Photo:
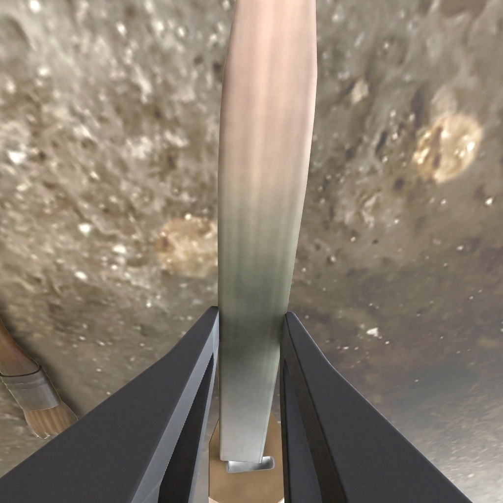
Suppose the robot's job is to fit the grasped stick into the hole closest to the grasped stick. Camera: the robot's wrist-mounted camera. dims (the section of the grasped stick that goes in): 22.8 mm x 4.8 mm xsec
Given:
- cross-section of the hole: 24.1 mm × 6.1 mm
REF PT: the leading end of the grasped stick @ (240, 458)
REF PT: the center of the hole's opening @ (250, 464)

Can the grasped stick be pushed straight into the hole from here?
No. Swing the grasped stick's back end 4 degrees farther from the camera, pivoting on its leading end. Roll it 9 degrees counterclockwise, as seen from its back end. Shift the grasped stick 5.4 mm right and 1.8 mm closer to the camera. Then slide it straight in.
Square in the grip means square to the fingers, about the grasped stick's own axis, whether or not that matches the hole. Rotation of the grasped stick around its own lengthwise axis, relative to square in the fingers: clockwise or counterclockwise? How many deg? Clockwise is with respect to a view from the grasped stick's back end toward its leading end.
0 degrees
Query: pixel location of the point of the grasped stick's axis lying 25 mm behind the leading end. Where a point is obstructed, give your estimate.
(242, 436)
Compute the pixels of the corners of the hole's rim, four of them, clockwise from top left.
(227, 460), (271, 456), (273, 468), (228, 472)
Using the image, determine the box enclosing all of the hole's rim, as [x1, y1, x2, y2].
[227, 456, 273, 472]
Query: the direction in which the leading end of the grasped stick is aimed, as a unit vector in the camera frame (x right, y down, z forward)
[-0.05, 0.80, 0.60]
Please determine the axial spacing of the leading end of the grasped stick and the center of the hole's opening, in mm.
1.3
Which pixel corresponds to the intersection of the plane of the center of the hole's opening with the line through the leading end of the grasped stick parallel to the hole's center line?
(240, 459)
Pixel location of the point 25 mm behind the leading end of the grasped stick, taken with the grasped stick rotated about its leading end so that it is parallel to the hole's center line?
(242, 433)
